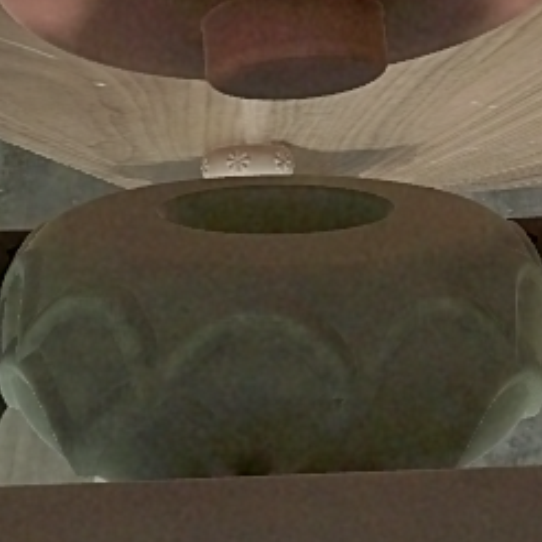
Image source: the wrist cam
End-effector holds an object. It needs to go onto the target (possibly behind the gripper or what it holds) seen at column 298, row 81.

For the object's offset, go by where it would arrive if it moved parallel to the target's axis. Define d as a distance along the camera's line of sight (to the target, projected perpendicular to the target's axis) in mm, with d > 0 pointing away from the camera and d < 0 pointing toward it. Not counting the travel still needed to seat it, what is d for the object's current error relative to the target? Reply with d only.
7.0
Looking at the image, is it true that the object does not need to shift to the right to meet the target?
No
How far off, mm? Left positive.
4.3 mm
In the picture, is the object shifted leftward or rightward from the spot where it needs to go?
It's shifted leftward.
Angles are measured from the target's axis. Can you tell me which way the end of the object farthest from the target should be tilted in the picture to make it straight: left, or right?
Right
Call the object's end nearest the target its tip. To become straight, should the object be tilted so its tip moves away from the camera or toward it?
It should be tilted so its tip moves away from the camera.
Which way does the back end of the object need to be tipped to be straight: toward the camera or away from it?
The back end needs to be tipped toward the camera.
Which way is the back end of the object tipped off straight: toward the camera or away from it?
The back end is tipped away from the camera.
